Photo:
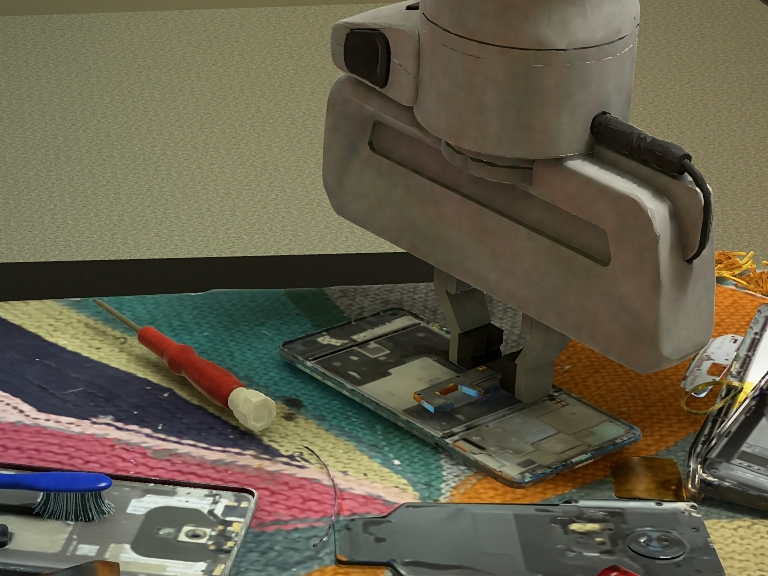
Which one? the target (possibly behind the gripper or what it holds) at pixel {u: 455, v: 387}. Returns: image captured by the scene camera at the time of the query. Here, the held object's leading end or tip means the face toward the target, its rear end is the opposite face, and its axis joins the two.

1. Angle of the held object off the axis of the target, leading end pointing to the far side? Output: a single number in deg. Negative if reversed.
1

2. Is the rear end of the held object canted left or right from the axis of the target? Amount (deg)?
Left, 1°

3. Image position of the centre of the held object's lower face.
[480, 384]

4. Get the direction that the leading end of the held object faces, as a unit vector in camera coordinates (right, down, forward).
[-0.04, 0.90, 0.44]

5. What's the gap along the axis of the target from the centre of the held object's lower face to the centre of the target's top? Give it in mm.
3 mm

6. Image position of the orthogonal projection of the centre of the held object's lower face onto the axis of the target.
[456, 380]

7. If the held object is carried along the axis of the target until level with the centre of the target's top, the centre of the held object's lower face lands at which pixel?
[479, 391]
